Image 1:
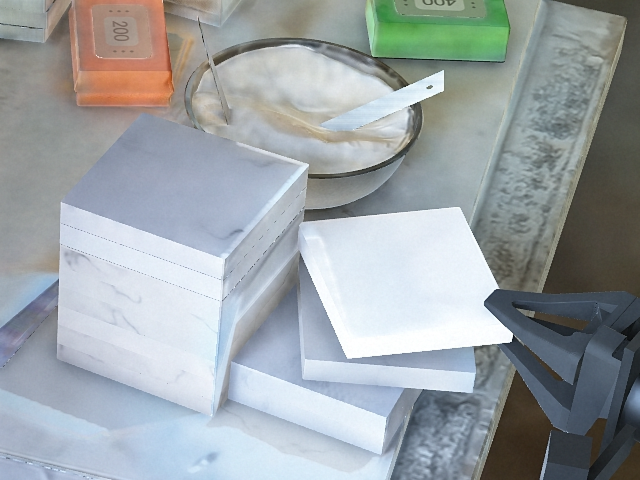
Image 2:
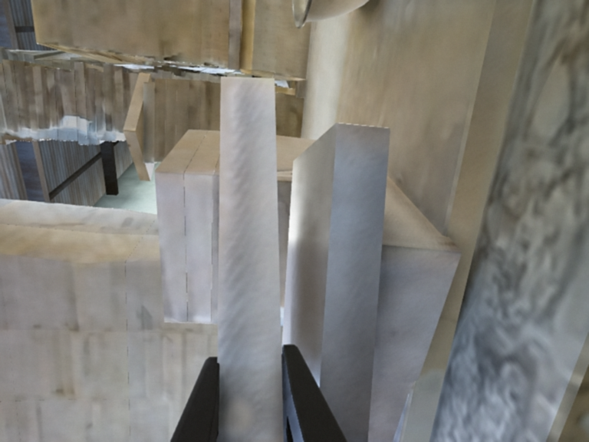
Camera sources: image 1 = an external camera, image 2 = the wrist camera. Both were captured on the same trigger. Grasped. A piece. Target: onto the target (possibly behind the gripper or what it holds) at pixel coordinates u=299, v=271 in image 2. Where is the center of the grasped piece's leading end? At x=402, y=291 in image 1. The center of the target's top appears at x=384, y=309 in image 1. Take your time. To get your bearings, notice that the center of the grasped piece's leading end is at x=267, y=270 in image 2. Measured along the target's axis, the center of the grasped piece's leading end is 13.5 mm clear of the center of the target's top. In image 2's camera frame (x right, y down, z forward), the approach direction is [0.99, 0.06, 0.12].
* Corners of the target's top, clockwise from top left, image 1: x=297, y=250, x=464, y=259, x=476, y=372, x=299, y=362
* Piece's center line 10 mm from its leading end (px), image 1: x=404, y=278
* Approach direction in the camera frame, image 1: [-0.09, 0.79, 0.61]
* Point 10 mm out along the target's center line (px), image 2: x=274, y=270
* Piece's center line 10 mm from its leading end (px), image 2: x=240, y=271
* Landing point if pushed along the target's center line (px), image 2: x=302, y=272
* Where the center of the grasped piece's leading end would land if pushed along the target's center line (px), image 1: x=399, y=309

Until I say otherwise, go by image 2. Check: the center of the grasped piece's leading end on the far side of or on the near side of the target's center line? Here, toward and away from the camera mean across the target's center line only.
Near side

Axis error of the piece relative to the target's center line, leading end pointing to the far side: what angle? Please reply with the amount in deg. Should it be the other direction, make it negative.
0.1

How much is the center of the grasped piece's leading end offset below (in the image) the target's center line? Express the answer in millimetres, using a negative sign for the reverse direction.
0.3

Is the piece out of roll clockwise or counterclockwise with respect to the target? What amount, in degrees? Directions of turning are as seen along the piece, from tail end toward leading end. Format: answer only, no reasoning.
14.9° counterclockwise

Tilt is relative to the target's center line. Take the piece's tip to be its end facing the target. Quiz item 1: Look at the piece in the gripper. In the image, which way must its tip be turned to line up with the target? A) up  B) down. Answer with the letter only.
B

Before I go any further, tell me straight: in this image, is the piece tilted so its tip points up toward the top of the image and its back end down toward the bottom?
Yes
